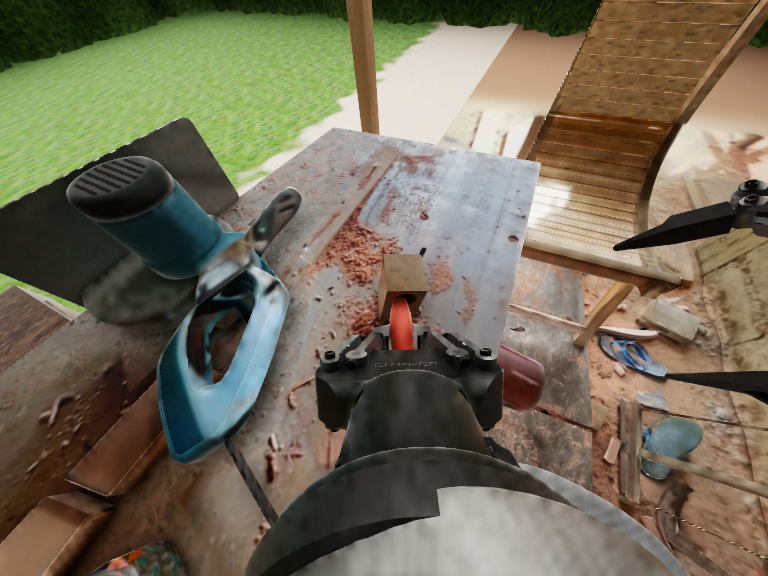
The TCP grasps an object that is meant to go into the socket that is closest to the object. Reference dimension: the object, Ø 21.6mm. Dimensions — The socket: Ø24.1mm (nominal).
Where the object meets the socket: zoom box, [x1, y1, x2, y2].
[350, 290, 450, 390]
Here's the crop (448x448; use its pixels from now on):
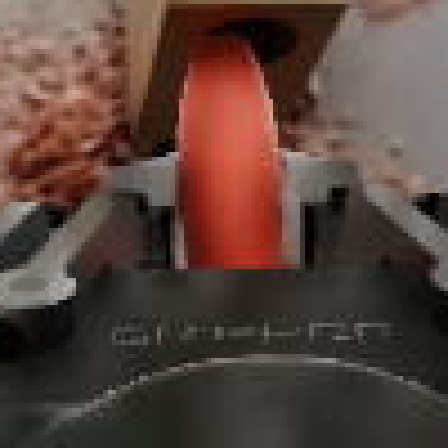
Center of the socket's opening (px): (248, 43)
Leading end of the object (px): (222, 51)
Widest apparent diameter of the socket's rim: 105 px
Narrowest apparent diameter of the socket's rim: 48 px
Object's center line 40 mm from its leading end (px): (230, 210)
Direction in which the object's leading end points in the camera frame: [-0.01, -0.81, 0.58]
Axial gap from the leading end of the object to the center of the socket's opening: 1.2 mm
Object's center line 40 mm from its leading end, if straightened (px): (242, 215)
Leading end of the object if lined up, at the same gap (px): (249, 48)
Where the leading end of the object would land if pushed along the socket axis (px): (221, 46)
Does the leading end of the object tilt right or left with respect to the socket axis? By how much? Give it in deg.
Right, 3°
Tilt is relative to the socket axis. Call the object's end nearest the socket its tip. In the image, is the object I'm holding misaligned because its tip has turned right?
Yes
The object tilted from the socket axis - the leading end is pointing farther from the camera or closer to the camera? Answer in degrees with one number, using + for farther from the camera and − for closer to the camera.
5
